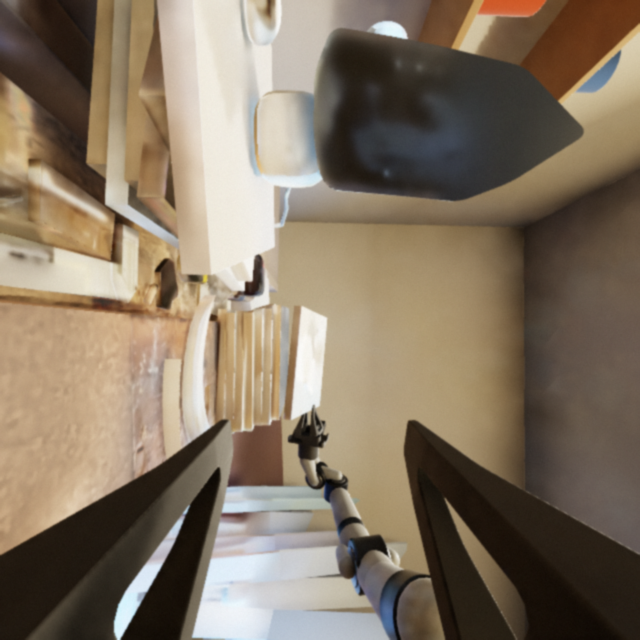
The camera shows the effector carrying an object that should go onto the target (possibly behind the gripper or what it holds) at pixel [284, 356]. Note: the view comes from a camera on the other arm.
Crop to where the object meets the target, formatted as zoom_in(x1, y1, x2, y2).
zoom_in(150, 260, 400, 510)
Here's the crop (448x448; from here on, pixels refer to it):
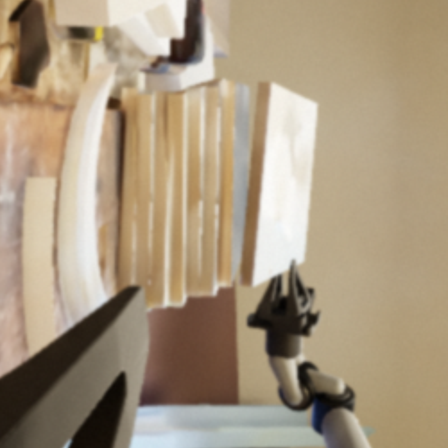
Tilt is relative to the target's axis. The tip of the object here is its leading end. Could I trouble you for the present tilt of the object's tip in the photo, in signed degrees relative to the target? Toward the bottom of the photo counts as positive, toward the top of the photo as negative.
-4°
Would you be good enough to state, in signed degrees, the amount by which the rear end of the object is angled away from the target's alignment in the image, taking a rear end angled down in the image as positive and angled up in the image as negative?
+4°
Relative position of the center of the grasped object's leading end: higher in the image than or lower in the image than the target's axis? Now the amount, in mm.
Unclear from this view: probably between 8.0 mm lower and 19.0 mm lower. A closer look or another angle would help.
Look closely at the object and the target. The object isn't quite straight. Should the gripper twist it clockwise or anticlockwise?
anticlockwise
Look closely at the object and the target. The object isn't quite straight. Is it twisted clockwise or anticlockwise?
clockwise
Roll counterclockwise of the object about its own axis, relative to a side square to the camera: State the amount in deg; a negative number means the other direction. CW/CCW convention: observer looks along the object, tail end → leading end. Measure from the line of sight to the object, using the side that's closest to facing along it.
2
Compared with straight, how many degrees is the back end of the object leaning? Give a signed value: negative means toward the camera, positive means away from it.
-16°
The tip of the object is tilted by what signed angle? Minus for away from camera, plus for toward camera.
-16°
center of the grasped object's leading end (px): (277, 181)
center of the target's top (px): (241, 173)
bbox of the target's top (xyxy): [230, 80, 249, 287]
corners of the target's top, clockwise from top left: (234, 80), (249, 86), (246, 243), (230, 287)
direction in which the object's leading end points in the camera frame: [-0.96, -0.06, 0.28]
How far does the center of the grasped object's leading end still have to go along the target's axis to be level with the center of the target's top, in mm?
Hard to tell at this size: roughly 0 to 70 mm. A closer look would settle it.
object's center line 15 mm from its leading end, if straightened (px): (287, 181)
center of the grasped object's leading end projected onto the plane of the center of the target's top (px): (242, 180)
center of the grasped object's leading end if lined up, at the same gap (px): (277, 173)
